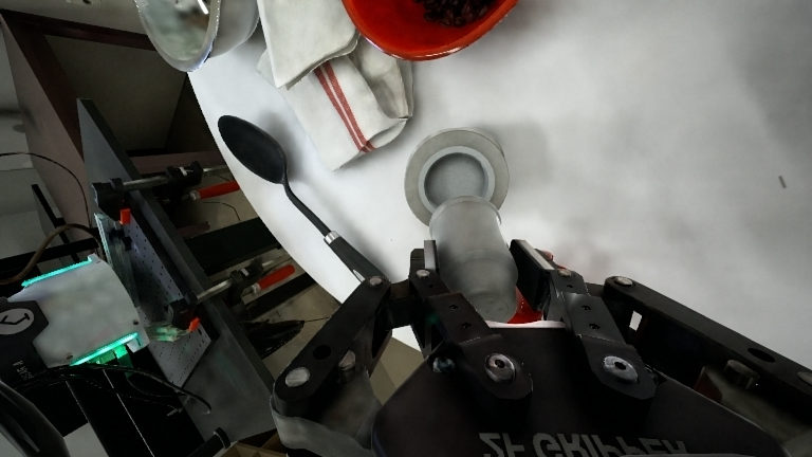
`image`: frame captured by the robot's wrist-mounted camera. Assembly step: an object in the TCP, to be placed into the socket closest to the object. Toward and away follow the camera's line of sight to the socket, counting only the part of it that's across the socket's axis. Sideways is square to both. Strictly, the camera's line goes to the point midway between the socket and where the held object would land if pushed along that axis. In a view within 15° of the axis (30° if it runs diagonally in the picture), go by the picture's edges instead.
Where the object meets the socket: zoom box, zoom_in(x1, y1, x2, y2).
zoom_in(310, 60, 600, 350)
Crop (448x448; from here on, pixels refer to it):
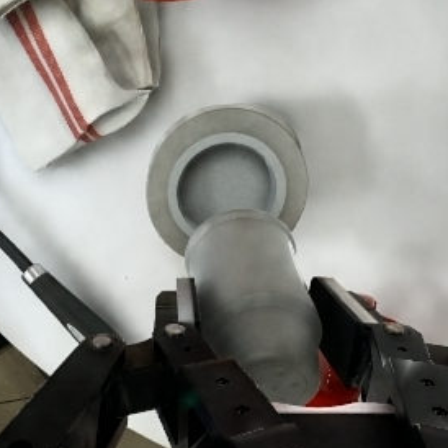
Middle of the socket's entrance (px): (226, 193)
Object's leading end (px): (239, 255)
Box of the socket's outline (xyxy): [176, 142, 276, 239]
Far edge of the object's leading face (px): (260, 293)
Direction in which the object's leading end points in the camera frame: [0.04, -0.55, 0.83]
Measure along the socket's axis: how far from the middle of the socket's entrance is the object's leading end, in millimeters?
Can't tell exactly at this size: roughly 12 to 34 mm. A closer look would settle it.
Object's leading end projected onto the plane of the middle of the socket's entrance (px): (228, 233)
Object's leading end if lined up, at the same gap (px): (236, 210)
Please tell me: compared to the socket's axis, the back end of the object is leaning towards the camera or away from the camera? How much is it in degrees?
Away, 10°
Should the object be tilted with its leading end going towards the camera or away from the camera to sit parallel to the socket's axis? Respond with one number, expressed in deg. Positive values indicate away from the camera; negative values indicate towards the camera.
10
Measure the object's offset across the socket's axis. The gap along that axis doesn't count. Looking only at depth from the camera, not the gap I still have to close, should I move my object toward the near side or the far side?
Toward the near side.
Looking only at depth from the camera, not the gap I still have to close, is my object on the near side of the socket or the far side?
It's on the far side.
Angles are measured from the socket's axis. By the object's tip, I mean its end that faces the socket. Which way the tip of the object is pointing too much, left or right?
It points too much to the right.
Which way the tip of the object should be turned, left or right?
It should be turned to the left.
